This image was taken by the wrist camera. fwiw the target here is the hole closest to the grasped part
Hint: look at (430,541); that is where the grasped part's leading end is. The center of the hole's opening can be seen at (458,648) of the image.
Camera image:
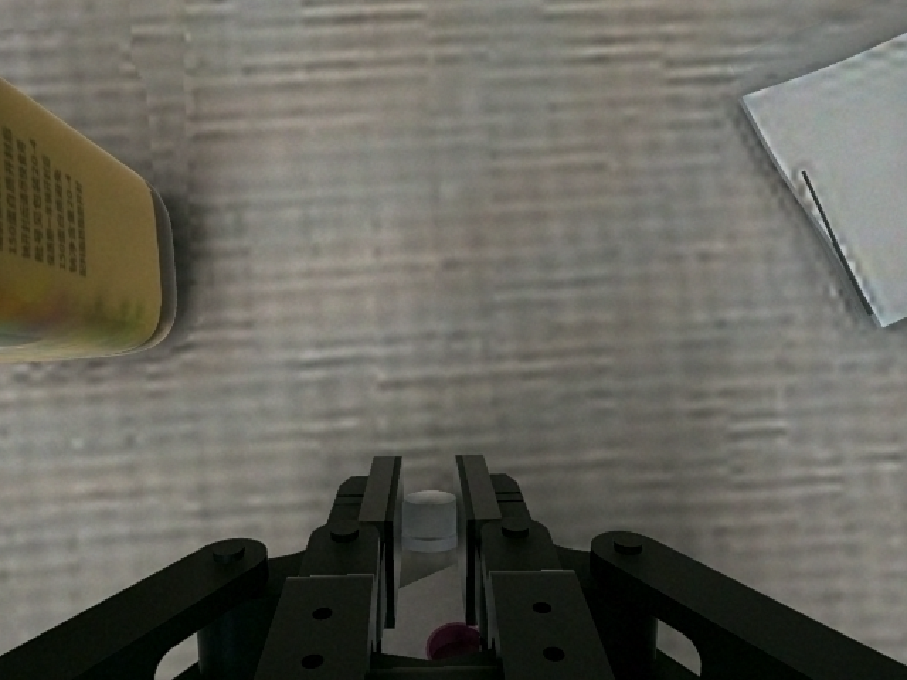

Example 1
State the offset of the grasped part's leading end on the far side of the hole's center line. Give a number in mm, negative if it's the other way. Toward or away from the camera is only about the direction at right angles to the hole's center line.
-2
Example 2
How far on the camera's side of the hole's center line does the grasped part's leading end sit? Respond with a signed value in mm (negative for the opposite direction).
2
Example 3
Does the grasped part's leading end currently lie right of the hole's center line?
no
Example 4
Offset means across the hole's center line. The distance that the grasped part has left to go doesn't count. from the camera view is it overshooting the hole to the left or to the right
to the left
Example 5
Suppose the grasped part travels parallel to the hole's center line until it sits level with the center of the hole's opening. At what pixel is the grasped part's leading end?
(433,656)
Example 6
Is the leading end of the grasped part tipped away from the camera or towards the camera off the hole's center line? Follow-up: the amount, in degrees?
23° towards
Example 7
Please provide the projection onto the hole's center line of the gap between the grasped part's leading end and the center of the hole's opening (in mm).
39
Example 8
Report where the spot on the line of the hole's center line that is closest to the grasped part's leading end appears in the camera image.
(458,534)
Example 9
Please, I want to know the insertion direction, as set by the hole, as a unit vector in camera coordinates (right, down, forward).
[0.00, 0.90, 0.43]
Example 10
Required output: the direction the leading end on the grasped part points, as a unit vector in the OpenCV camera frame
[0.00, 1.00, 0.04]
